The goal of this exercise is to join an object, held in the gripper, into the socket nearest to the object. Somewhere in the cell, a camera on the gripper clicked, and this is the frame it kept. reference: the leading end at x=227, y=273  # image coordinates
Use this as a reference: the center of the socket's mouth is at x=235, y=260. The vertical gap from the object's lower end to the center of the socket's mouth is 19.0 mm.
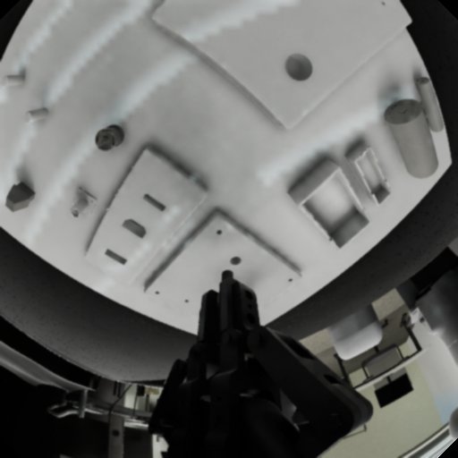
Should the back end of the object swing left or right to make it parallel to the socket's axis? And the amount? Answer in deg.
Can't tell exactly from this view: somewhere between 21 deg left and 14 deg right. A closer look or another angle would help.
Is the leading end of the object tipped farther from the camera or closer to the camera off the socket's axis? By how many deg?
Hard to tell from this view: somewhere between 6 deg closer and 29 deg farther. I'd look again from closer, or from another side.
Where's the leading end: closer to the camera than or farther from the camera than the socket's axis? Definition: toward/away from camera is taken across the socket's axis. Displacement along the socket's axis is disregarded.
closer
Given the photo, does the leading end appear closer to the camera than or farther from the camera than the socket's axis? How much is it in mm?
7 mm closer
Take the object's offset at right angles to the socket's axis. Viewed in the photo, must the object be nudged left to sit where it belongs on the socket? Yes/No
No
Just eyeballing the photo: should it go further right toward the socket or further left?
It should go further right.
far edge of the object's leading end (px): x=228, y=277
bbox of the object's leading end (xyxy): [221, 269, 233, 277]
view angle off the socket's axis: 44 deg
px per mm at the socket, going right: 1.2
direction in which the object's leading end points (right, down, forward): [0.00, -0.58, 0.81]
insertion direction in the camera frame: [-0.10, -0.57, 0.82]
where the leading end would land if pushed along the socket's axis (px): x=225, y=256
